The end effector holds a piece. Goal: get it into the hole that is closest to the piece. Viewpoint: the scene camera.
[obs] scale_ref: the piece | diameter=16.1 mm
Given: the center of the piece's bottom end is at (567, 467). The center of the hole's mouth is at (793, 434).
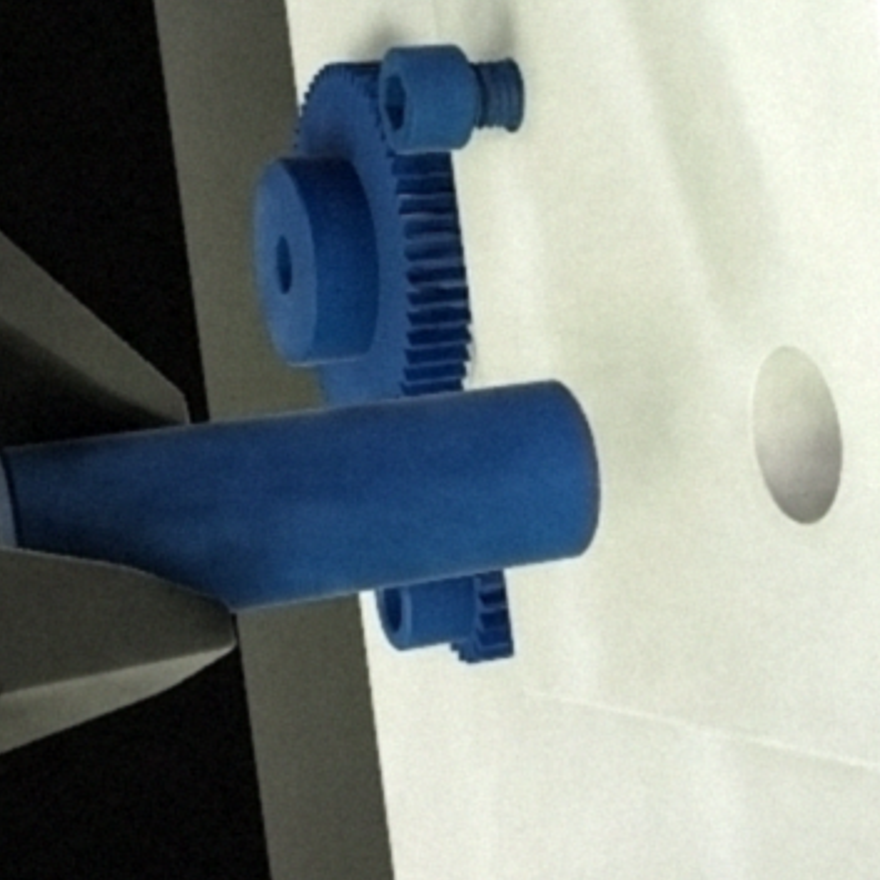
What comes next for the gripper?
It's lined up and straight, so slide it straight in.
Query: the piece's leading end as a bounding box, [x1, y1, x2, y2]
[534, 378, 603, 556]
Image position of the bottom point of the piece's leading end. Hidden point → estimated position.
(580, 556)
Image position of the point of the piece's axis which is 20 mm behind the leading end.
(353, 498)
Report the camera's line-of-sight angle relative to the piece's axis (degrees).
69
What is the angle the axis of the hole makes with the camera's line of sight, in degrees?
61
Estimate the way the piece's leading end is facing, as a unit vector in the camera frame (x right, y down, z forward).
[0.93, -0.11, 0.36]
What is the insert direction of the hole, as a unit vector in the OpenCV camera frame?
[0.91, -0.10, 0.39]
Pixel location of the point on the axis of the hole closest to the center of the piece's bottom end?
(567, 466)
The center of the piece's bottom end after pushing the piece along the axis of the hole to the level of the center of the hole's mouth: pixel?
(792, 435)
